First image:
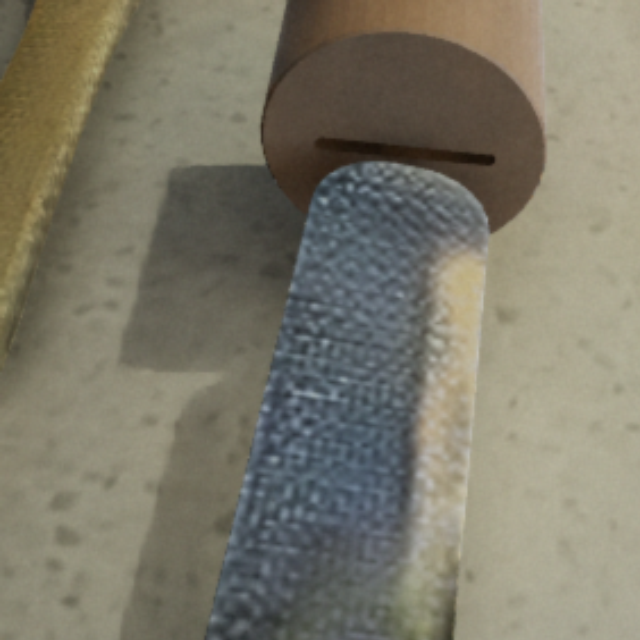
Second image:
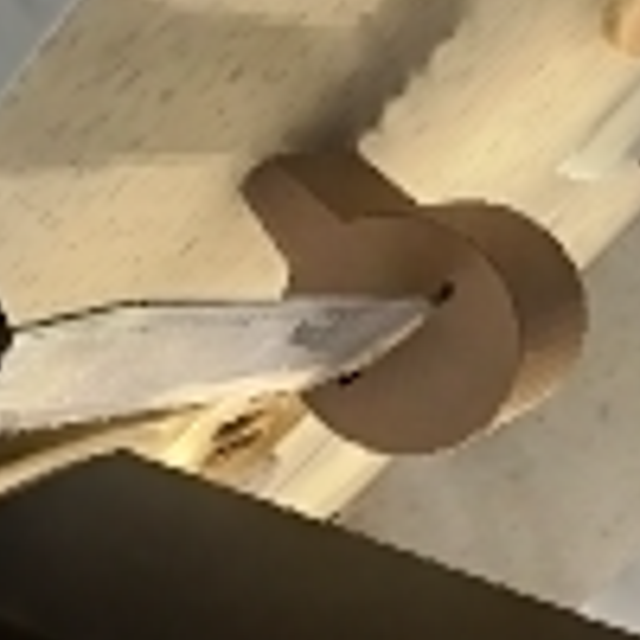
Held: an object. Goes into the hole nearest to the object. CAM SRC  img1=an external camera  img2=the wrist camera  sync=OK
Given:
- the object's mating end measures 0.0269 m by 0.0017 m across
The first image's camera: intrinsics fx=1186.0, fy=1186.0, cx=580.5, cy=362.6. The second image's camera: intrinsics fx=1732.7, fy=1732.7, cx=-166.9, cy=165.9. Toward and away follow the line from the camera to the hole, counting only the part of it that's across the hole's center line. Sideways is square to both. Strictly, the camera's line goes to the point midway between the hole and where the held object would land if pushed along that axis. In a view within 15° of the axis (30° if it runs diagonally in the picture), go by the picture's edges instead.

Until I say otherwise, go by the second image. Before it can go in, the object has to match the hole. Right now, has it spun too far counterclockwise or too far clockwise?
clockwise
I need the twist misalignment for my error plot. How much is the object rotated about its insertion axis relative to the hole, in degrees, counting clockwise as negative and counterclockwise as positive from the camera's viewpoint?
-5°
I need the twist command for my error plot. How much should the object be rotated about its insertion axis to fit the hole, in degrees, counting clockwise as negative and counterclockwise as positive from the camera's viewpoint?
5°
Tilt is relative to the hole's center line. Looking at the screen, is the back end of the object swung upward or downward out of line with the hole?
upward
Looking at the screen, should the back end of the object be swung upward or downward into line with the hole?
downward
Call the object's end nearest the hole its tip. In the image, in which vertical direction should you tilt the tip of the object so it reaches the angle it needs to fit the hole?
Up
